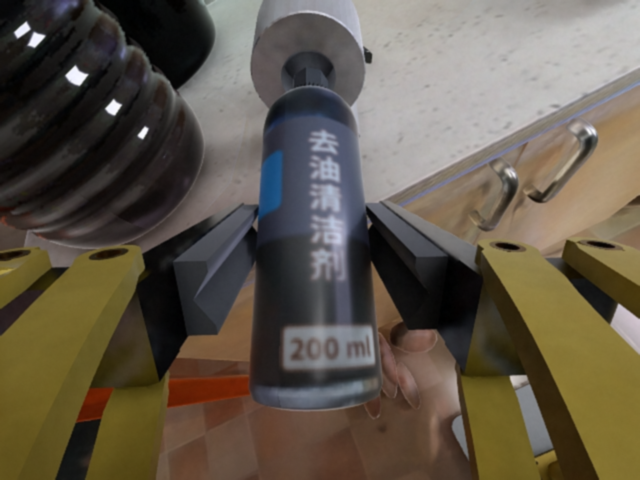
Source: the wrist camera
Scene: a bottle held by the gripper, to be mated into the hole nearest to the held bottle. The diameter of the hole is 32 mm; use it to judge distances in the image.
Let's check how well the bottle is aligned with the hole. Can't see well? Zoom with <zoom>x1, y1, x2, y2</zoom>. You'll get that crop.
<zoom>220, 0, 460, 240</zoom>
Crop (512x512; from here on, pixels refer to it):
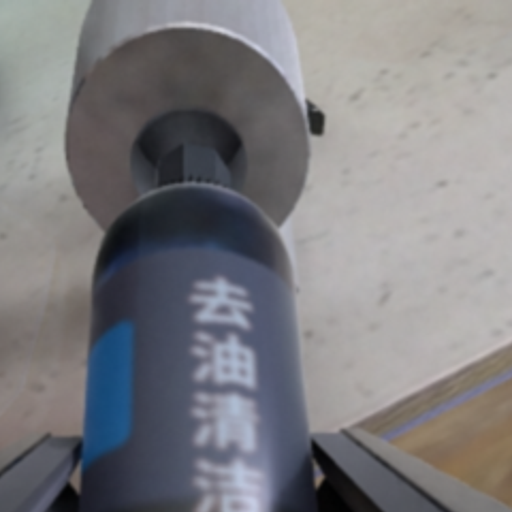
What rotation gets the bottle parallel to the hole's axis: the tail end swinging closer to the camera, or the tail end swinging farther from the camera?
Closer
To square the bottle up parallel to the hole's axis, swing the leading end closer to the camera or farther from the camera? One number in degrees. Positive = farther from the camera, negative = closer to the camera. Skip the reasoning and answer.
6
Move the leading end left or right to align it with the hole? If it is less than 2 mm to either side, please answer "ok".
ok
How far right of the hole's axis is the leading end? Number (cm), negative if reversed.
0.08
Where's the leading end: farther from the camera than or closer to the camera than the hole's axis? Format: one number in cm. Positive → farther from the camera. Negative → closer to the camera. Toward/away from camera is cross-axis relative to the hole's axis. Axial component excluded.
-0.02
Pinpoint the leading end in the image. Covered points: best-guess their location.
(192, 179)
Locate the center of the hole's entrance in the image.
(188, 168)
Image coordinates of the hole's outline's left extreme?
(130, 167)
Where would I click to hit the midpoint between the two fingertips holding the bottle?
(197, 475)
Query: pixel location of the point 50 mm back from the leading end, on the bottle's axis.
(194, 333)
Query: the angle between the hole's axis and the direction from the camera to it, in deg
33°
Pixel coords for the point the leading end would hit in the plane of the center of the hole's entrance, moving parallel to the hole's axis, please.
(192, 168)
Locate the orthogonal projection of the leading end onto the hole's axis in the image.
(188, 180)
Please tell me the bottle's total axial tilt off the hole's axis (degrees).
6°
